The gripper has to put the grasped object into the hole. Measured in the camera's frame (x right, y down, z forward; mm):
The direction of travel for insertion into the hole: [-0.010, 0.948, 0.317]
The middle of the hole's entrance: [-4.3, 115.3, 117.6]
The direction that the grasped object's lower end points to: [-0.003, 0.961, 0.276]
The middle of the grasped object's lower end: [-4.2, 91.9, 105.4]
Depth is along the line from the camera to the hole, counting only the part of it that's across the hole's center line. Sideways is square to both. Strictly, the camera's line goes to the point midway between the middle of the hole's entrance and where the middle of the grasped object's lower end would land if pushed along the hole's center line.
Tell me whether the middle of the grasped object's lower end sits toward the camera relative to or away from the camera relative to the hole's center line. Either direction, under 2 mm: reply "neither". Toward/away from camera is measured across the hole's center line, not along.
Toward
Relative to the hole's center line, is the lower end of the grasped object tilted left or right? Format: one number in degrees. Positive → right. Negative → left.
0
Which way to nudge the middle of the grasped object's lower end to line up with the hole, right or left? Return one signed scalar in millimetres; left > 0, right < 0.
0
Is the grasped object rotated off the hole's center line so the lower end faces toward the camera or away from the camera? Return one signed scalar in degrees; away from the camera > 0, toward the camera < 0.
-3
